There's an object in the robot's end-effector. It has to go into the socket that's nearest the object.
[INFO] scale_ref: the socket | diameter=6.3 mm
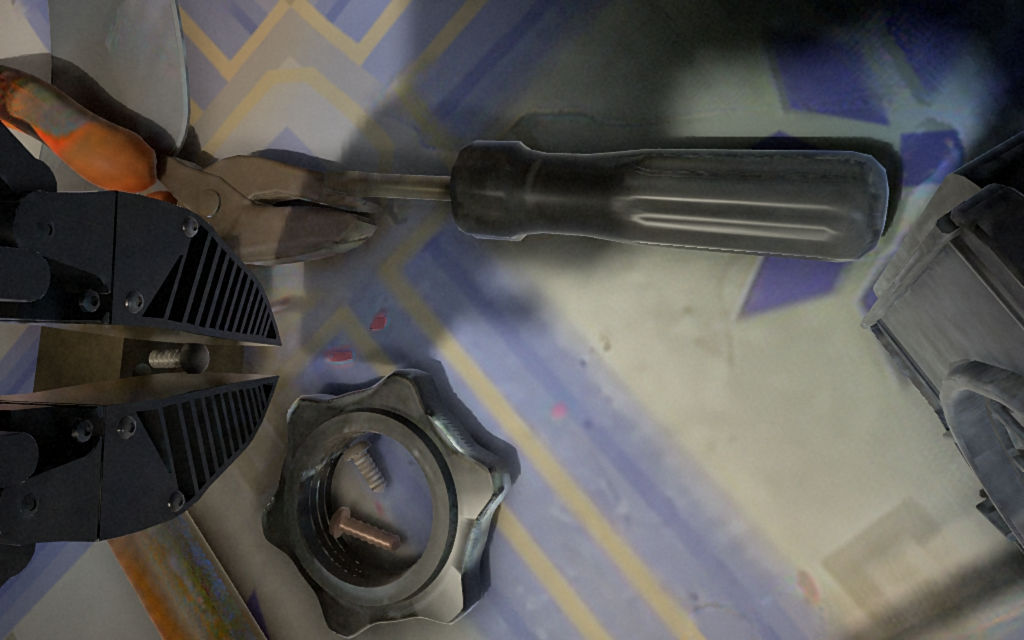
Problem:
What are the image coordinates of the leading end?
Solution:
[150, 359]
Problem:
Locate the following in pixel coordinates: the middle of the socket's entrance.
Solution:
[142, 376]
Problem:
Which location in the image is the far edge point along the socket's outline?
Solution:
[152, 376]
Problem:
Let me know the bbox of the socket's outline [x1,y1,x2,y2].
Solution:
[131, 363, 152, 388]
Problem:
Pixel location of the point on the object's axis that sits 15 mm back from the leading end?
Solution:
[197, 357]
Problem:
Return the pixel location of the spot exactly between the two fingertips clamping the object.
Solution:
[226, 358]
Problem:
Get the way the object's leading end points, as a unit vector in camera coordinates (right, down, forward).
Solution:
[-0.94, 0.04, 0.35]
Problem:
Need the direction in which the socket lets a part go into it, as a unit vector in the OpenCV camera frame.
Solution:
[-0.93, 0.02, 0.36]
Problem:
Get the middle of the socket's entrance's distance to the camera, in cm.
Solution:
20.8 cm
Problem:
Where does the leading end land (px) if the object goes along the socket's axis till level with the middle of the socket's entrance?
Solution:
[142, 359]
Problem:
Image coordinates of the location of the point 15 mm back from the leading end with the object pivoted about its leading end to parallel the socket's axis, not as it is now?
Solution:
[197, 359]
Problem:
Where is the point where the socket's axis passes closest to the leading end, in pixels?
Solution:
[149, 376]
